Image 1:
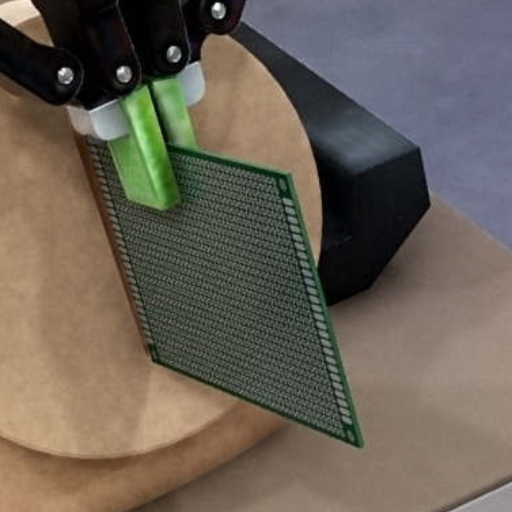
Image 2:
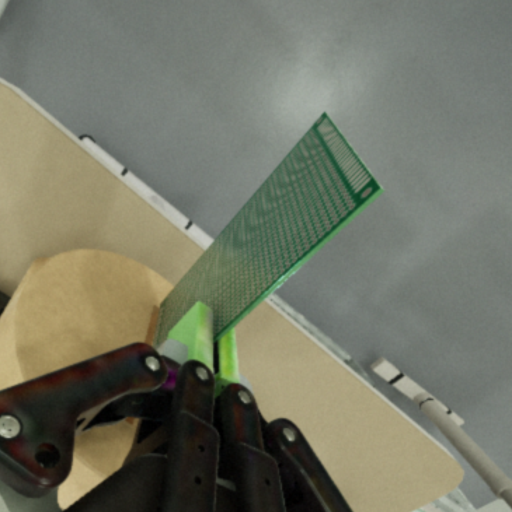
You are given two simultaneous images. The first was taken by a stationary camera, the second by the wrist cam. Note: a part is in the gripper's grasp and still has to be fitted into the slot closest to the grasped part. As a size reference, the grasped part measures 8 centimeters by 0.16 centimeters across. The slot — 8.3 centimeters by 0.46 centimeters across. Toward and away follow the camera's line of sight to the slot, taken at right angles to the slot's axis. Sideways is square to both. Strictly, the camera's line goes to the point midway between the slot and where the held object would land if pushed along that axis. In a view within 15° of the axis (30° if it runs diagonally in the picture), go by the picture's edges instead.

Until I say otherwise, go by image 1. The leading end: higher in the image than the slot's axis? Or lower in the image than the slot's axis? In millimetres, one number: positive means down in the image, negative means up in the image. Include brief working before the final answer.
Leading end at (119, 243), slot at (112, 232)
Gap along the axis ≈ 5.3 mm
Pushed straight in, it lands at (114, 241)
Its miss has a component of 7.9 px down in the image
Scale that way ≈ 3.25 px/mm
Offset = 7.9 / 3.25 = 2.4 mm
Final answer: 2.4

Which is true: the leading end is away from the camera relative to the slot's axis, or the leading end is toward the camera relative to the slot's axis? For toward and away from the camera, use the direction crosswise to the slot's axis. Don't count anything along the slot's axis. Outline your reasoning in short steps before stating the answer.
Image 1: leading end at (119, 243), slot at (112, 232)
Image 2: leading end at (152, 349), slot at (144, 356)
Let g be the gap along the axis, d the offset away from image 1's camera, and s the offset downward in image 1
s ≈ 2.4 mm
In image 1 it looks 3.2 mm out along the axis: 0.36 g + 0.93 d = 3.2
In image 2 it looks 5.8 mm out along the axis: 0.75 g + 0.15 d + 0.64 s = 5.8
Solving: g = 5.4 mm, d = 1.3 mm
Final answer: away

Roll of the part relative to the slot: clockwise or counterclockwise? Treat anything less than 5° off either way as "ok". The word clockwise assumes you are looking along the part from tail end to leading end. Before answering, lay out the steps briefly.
Across its leading end, its midline runs from (84, 122) to (154, 360)
Matched to the slot, that would run from (82, 122) to (155, 360)
So it's rolled about 1° clockwise
Final answer: ok

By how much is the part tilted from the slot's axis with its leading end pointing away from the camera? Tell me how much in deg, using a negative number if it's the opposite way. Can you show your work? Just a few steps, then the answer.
If it were straight, the part would be seen about 21° from end-on
It's seen about 29° from end-on
Its tail end leans 29 - 21 = 8° away from the camera, so its leading end points toward the camera
Final answer: -8
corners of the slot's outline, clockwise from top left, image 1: (64, 109), (77, 103), (160, 352), (147, 357)
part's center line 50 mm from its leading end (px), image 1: (198, 270)
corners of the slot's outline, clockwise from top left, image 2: (154, 304), (160, 308), (132, 425), (124, 420)
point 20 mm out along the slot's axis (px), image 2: (169, 338)
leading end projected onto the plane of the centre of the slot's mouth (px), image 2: (146, 353)

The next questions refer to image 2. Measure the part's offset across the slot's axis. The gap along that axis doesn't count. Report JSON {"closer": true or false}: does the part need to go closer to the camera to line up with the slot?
{"closer": true}
